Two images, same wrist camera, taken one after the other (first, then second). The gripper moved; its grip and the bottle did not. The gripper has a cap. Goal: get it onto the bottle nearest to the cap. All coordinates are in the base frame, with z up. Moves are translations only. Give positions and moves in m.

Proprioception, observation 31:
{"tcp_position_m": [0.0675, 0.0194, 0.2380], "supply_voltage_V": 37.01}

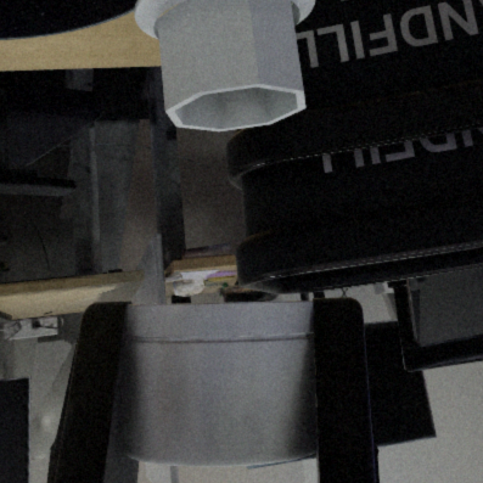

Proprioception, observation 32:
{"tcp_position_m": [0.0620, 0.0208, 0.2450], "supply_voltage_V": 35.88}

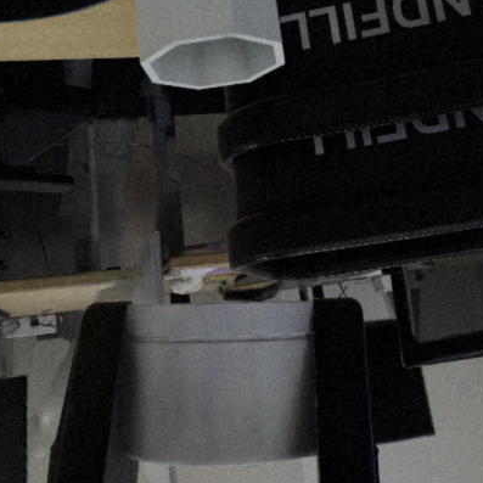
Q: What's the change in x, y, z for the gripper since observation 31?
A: [-0.0055, 0.0014, 0.0070]
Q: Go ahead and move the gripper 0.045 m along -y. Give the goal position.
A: [0.0620, -0.0242, 0.2450]
